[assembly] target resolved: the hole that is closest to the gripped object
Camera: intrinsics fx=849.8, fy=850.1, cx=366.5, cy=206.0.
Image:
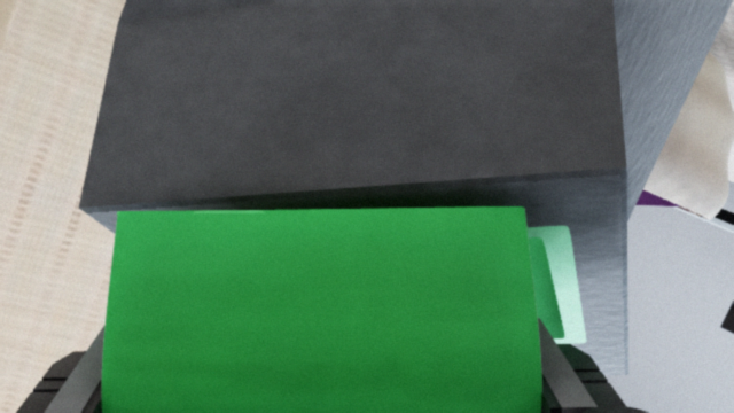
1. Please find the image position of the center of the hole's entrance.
(405, 301)
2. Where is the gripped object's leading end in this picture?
(324, 284)
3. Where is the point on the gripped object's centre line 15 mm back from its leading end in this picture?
(324, 363)
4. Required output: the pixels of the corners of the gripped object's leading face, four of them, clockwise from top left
(112, 210), (526, 206), (470, 335), (181, 340)
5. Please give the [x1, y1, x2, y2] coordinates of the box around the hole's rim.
[207, 237, 566, 344]
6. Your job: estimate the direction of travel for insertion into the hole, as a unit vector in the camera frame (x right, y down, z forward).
[0.05, -0.91, 0.41]
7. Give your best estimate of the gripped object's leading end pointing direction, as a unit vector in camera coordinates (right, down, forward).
[-0.03, -0.89, 0.45]
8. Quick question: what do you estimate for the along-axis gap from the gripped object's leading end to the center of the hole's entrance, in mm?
7 mm
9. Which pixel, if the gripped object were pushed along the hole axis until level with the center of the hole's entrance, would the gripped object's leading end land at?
(327, 249)
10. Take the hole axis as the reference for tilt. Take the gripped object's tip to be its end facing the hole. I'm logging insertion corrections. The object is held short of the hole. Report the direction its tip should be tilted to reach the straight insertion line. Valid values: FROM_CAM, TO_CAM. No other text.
TO_CAM
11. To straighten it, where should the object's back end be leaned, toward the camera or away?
It should be leaned away from the camera.
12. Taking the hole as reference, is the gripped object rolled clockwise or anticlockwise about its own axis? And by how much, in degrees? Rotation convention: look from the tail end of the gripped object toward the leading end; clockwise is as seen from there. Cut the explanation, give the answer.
Clockwise, 17.3 degrees
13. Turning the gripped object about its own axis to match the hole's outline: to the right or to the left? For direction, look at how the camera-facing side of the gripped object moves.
Left
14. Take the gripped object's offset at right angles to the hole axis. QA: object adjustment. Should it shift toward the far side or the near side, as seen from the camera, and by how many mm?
Far side, 28 mm
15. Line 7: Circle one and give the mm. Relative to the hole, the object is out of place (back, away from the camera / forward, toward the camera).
Forward, toward the camera, 28 mm
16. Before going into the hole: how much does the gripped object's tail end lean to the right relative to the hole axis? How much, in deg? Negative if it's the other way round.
+4.5
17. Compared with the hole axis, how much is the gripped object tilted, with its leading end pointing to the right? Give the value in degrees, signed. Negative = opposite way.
-4.5
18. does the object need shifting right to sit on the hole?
yes
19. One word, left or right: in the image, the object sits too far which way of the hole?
left
